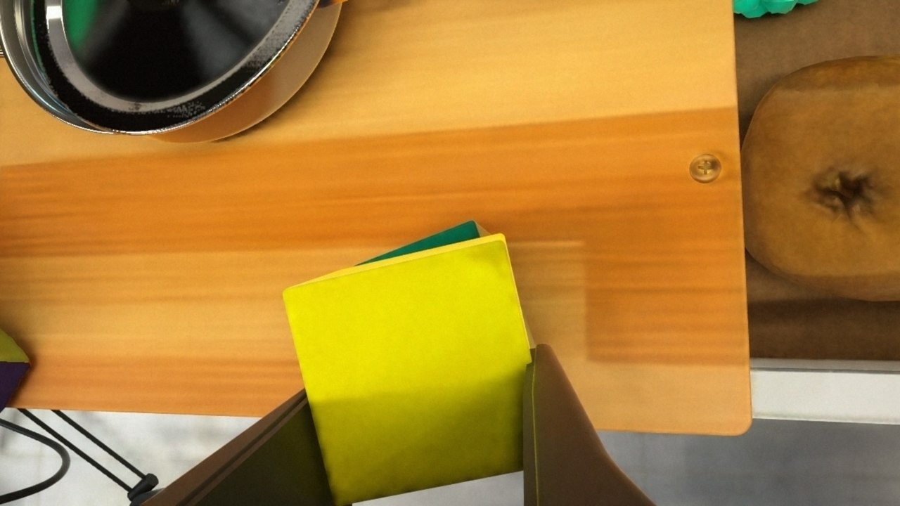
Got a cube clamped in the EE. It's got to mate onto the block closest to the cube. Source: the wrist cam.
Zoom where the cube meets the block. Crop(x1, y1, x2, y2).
crop(310, 16, 800, 506)
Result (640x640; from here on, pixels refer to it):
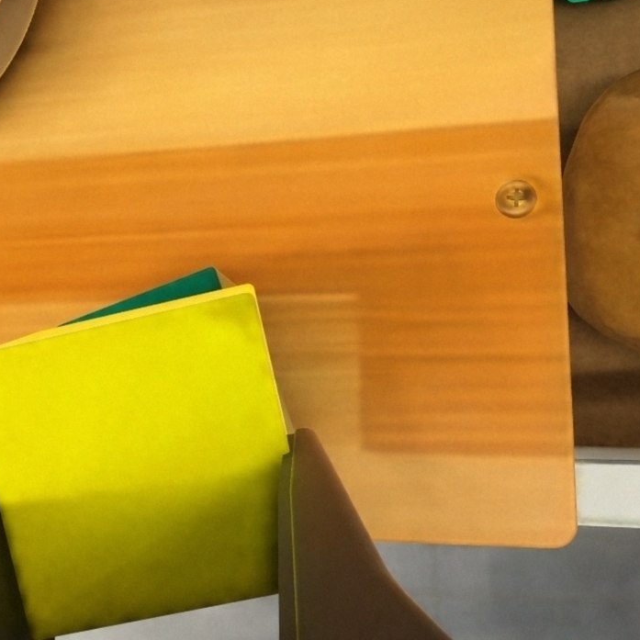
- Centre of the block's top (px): [157, 379]
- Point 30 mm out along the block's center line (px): [89, 368]
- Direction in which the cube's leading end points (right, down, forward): [0.08, -0.06, 0.99]
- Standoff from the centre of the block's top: 21.7 mm
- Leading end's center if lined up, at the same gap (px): [111, 372]
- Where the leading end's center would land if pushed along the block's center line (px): [206, 416]
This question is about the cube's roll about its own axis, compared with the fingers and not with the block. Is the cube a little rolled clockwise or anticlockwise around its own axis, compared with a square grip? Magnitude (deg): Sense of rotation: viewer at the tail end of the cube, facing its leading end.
1° anticlockwise
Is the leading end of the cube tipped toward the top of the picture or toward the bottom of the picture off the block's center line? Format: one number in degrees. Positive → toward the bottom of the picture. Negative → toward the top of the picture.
-10
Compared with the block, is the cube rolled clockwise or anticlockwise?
Clockwise
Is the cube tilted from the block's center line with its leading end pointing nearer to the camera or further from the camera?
Further
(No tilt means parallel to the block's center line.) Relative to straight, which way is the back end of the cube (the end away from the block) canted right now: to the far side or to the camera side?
Camera side
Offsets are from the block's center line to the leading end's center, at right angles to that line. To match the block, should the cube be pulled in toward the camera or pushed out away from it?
Pushed out
